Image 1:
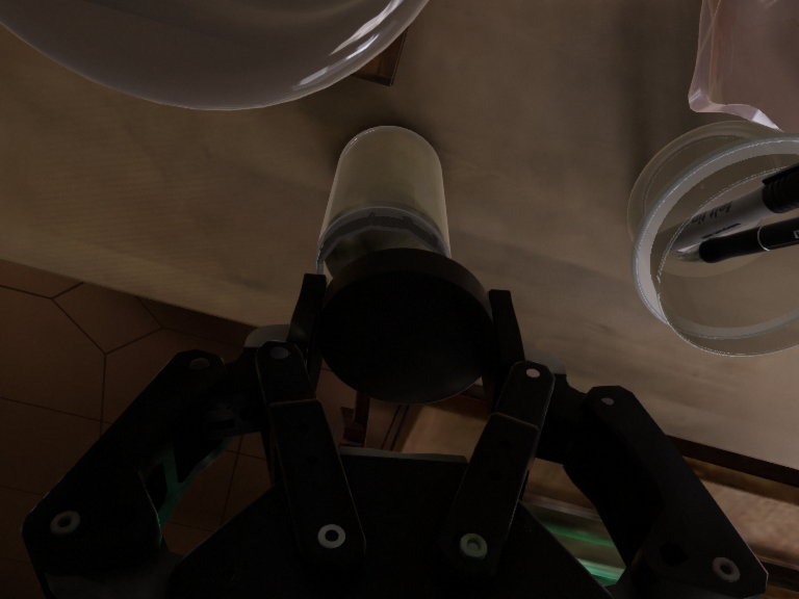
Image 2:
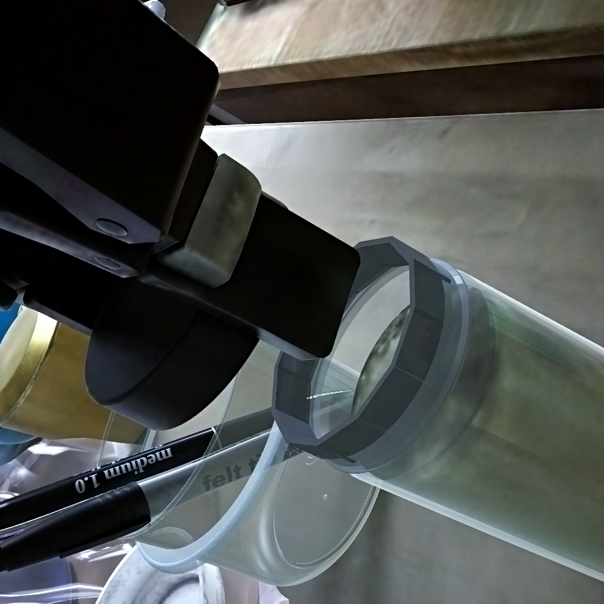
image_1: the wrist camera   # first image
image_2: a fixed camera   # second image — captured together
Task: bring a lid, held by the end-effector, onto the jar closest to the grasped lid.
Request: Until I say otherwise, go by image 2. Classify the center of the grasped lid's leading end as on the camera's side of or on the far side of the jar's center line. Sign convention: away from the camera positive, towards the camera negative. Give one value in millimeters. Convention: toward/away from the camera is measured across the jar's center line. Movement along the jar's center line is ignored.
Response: 7.1
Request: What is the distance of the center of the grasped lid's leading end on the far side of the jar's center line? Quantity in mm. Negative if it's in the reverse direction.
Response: 7.1
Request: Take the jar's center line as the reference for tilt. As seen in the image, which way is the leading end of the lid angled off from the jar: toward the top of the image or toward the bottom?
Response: bottom
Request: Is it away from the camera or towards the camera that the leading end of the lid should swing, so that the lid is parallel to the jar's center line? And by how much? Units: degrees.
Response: Away, 1°
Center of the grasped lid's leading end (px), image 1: (406, 317)
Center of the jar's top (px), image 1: (381, 285)
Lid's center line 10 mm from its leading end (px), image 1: (405, 338)
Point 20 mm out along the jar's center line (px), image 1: (378, 319)
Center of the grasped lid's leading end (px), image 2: (213, 312)
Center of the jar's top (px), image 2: (339, 338)
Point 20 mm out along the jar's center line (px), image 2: (258, 296)
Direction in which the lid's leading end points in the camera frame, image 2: [0.78, 0.46, 0.43]
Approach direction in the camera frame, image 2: [0.79, 0.42, 0.45]
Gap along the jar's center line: 23.8 mm
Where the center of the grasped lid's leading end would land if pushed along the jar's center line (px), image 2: (308, 361)
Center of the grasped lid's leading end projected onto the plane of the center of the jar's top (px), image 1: (408, 276)
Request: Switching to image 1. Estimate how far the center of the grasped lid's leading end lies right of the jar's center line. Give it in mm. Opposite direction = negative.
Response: 8.9
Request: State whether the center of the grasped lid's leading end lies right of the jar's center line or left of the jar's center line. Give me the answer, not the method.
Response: Right
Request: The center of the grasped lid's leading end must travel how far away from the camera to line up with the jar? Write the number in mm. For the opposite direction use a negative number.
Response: 4.4
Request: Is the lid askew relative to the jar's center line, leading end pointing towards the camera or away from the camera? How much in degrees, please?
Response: Towards, 3°
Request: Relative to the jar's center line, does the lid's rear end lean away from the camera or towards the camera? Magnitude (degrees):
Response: Away, 3°
